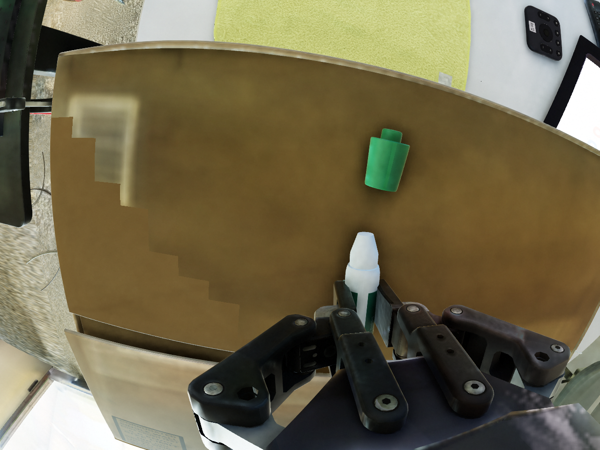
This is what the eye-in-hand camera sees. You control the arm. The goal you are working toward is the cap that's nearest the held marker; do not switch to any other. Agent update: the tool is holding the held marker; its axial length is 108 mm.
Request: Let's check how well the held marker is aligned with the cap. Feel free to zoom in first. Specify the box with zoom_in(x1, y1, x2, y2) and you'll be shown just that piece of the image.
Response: zoom_in(250, 120, 450, 320)
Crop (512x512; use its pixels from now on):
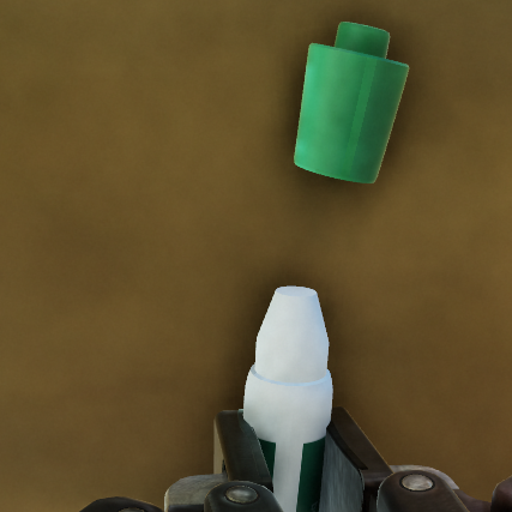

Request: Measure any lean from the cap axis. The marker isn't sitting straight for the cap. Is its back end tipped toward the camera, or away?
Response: Toward

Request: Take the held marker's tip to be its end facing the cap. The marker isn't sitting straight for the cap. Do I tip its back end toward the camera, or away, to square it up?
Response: Away

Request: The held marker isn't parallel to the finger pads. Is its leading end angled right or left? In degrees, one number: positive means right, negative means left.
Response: 1

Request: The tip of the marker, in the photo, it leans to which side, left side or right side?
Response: left

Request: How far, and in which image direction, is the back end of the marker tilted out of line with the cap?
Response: 10° to the right

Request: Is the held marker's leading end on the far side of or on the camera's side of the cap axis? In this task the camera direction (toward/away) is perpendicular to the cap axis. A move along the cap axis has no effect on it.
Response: Camera's side
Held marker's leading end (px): (296, 291)
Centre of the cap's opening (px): (334, 172)
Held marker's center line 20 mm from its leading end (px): (289, 387)
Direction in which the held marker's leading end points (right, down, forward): [0.01, -0.97, -0.23]
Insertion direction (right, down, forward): [0.17, -0.94, -0.30]
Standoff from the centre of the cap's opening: 24.0 mm
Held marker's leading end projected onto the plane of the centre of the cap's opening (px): (324, 171)
